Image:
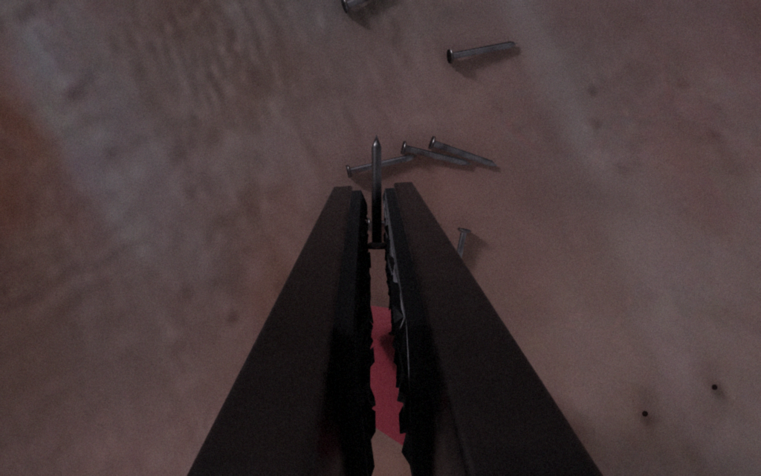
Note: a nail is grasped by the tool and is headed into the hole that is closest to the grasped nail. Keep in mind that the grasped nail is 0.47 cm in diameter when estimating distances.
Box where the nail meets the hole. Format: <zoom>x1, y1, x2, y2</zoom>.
<zoom>240, 50, 620, 430</zoom>
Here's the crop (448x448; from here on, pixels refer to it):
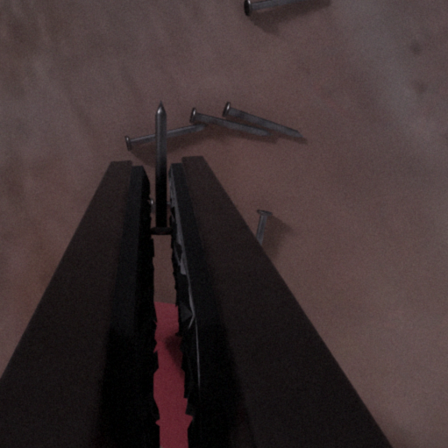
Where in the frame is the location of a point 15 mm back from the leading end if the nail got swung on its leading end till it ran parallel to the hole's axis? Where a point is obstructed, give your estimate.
(149, 152)
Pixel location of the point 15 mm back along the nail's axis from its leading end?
(161, 151)
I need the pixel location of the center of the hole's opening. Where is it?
(189, 332)
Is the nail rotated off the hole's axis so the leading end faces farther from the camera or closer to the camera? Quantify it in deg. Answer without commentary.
5° farther
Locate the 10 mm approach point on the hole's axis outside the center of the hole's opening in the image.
(181, 280)
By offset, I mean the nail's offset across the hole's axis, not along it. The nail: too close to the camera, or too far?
Too close
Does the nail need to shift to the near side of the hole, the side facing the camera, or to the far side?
far
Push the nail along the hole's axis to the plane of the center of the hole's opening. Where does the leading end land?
(176, 338)
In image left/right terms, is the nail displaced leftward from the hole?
Yes
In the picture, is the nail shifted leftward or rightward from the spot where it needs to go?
It's shifted leftward.
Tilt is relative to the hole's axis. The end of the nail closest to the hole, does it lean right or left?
It leans left.
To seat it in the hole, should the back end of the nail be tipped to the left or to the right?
left
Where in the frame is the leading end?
(161, 233)
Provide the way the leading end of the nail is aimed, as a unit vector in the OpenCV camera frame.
[0.00, 1.00, 0.09]
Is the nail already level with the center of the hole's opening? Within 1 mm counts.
no
